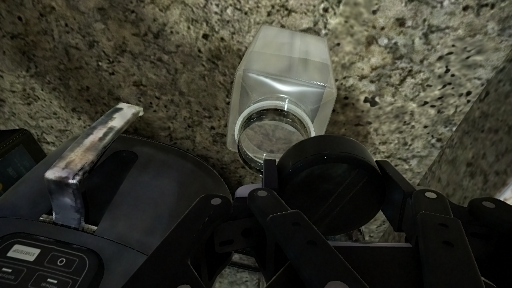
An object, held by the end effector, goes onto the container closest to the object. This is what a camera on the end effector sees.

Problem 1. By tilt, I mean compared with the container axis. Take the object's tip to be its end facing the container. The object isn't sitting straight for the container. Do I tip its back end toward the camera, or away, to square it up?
Away

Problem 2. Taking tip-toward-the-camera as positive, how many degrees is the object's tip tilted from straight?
-2 degrees

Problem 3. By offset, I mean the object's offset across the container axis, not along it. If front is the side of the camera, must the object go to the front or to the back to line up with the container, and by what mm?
To the back, 5.7 mm.

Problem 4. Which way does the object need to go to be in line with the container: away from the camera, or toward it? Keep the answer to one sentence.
It needs to go away from the camera.

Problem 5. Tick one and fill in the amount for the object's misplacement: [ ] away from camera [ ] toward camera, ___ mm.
Toward camera, 5.7 mm

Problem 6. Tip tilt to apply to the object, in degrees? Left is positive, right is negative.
-6°

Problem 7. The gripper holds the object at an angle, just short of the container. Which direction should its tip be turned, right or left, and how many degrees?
Right, 6 degrees

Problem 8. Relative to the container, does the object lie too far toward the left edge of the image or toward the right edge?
It lies too far toward the right edge.

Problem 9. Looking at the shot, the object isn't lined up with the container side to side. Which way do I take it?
Left

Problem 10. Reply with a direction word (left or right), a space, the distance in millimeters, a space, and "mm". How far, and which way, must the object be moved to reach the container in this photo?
left 31.5 mm
